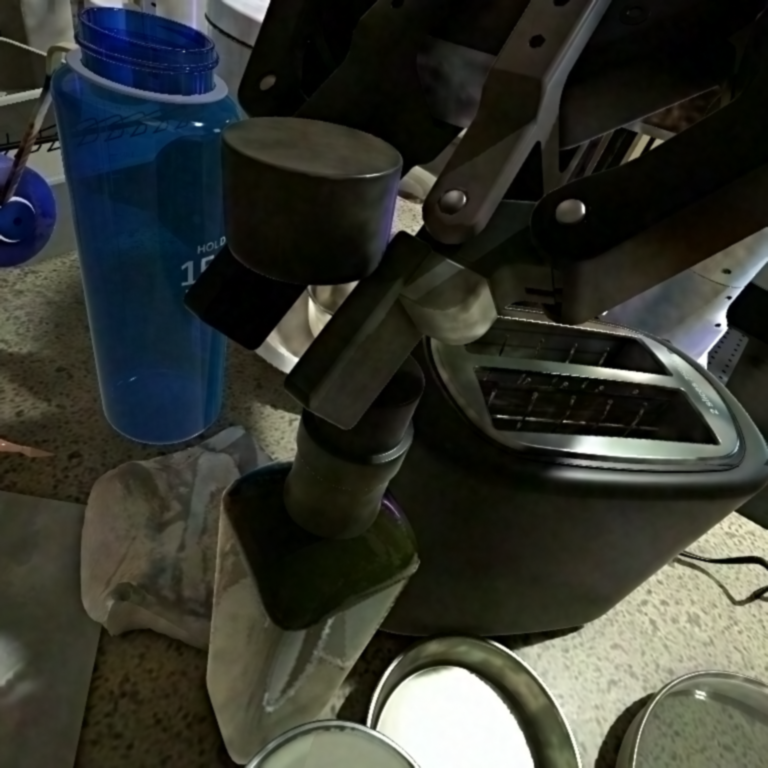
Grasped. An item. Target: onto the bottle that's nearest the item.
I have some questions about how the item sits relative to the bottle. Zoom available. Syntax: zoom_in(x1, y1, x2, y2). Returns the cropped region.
zoom_in(80, 80, 520, 520)
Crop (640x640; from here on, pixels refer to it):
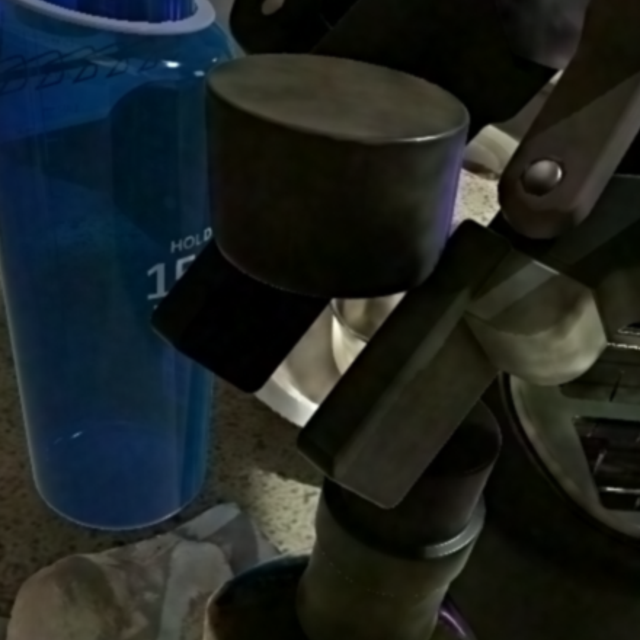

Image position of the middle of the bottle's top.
[431, 420]

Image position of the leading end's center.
[331, 244]

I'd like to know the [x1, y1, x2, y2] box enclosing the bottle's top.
[359, 372, 502, 475]

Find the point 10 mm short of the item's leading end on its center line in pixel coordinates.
[336, 168]

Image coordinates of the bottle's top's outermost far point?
[438, 375]

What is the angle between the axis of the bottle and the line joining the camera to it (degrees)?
50°

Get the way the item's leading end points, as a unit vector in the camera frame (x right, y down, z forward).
[-0.16, 0.75, 0.64]

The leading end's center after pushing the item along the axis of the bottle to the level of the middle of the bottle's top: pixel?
[301, 404]

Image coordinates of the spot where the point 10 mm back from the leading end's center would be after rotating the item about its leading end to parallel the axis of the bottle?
[344, 172]

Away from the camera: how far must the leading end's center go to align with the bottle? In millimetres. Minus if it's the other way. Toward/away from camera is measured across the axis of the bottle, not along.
4.4

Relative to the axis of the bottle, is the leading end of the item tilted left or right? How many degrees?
right, 6°

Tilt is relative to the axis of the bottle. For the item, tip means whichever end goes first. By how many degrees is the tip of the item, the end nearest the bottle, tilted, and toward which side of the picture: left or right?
6° to the right

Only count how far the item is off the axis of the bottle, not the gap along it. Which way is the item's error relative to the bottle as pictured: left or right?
Left

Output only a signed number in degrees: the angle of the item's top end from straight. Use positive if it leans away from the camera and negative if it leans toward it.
3

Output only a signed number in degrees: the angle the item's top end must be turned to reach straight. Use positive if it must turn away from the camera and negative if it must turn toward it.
-3

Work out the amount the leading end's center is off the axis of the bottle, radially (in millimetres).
21.2 mm
